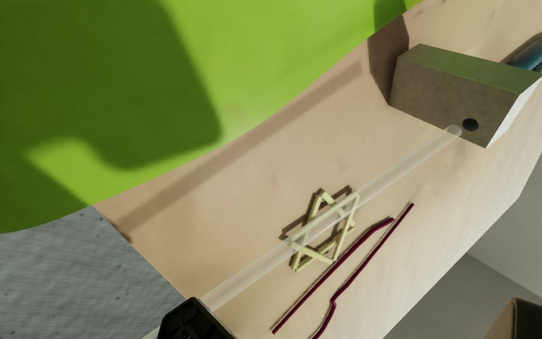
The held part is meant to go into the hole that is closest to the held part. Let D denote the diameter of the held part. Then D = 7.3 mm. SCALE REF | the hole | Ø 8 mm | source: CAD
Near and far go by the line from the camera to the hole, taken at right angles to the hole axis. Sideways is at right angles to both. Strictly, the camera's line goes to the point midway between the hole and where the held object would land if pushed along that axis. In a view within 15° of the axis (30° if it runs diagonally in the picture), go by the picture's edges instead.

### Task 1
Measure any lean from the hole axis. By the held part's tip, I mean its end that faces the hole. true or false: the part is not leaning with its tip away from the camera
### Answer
true
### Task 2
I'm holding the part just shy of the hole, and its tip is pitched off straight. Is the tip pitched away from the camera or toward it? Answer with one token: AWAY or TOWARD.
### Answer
TOWARD
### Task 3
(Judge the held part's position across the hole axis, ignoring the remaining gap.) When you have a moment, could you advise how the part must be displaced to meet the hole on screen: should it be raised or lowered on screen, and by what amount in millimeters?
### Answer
Lowered, 2.8 mm
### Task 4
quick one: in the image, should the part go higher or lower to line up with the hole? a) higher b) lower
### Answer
b
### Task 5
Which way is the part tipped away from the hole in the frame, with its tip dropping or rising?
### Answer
dropping
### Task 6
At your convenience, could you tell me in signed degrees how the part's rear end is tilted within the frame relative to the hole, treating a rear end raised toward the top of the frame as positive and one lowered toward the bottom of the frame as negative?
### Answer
+3°
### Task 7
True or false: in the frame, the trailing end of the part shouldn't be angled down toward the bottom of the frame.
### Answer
False
